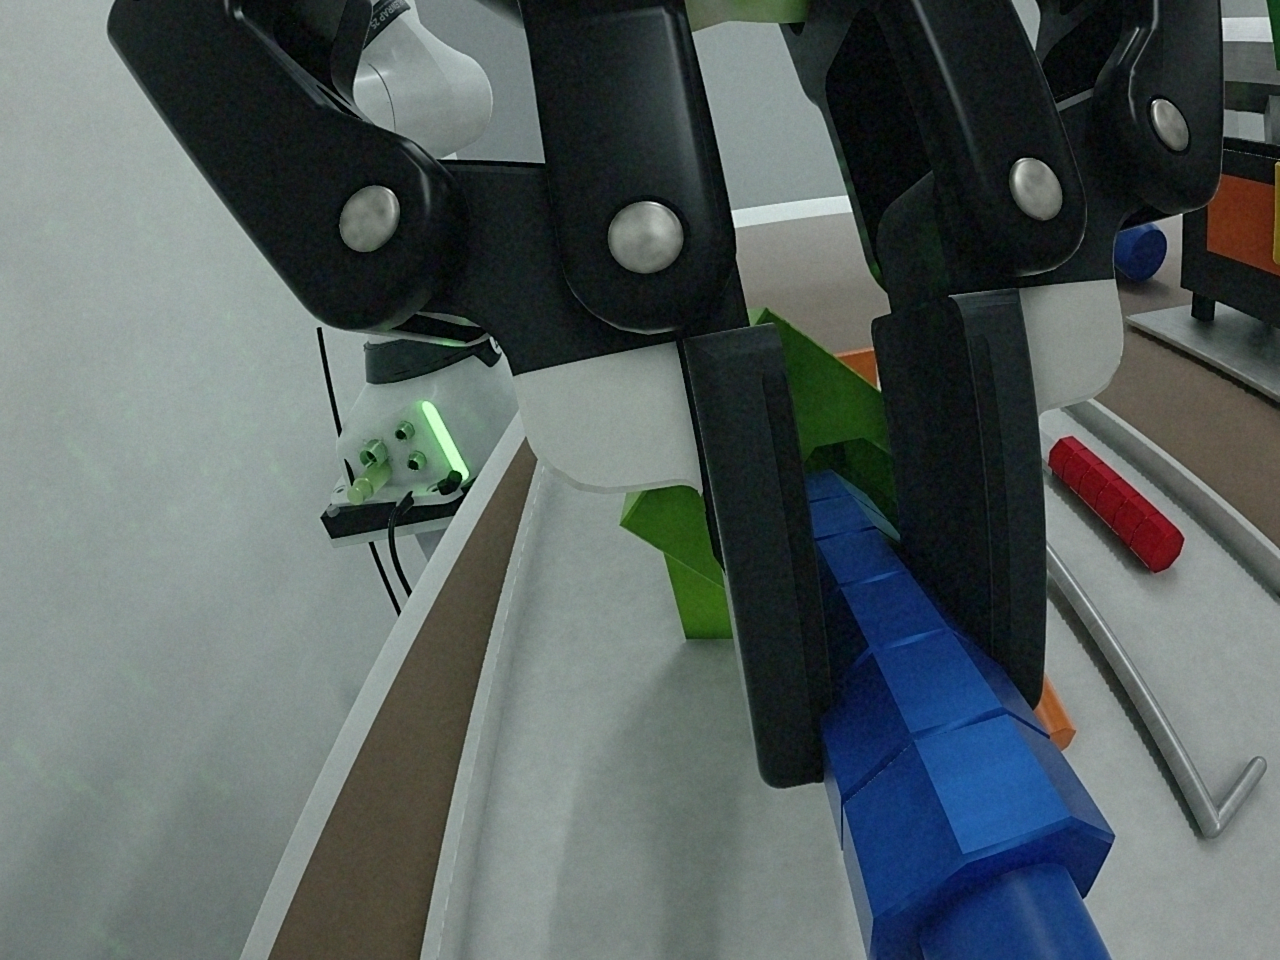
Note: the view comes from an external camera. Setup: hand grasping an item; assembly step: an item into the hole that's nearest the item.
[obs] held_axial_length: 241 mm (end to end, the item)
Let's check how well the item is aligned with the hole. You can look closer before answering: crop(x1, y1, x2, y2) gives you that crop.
crop(610, 340, 1110, 840)
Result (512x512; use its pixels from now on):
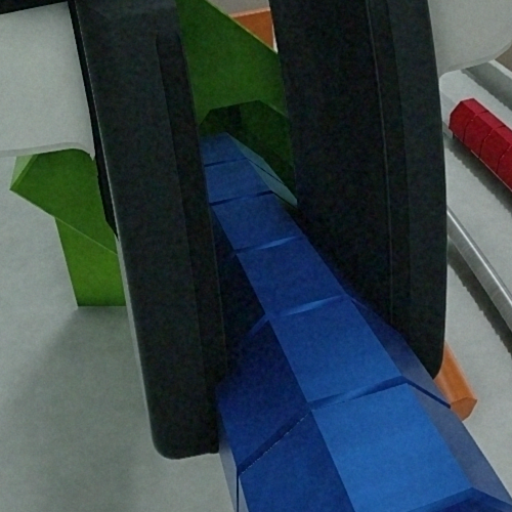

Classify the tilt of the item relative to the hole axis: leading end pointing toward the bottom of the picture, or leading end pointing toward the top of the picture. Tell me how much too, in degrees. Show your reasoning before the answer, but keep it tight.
Leading end at [208, 190]
50 mm back along its center line: [347, 473]
If it were straight, that would be at [364, 435]
The difference has a component of 41.0 px toward the bottom of the picture
At about 11.27 px/mm, that's 41.0 / 11.27 = 3.6 mm
Its back end leans asin(3.6 / 50) = 4° that way, so its leading end points toward the top of the picture
So: up, 4°

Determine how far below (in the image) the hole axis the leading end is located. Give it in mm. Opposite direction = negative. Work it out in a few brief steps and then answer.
Leading end at [208, 190], hole at [246, 169]
Gap along the axis ≈ 1.3 mm
Pushed straight in, it lands at [205, 187]
Its miss has a component of 17.9 px toward the bottom of the picture
Scale that way ≈ 6.94 px/mm
Offset = 17.9 / 6.94 = 2.6 mm
So: 2.6

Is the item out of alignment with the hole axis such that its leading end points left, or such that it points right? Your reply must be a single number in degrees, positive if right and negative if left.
0

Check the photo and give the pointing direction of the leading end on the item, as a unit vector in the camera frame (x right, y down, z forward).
[0.04, -0.33, 0.94]

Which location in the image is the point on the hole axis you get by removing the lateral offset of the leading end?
[248, 172]

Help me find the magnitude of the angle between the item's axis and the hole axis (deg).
4°
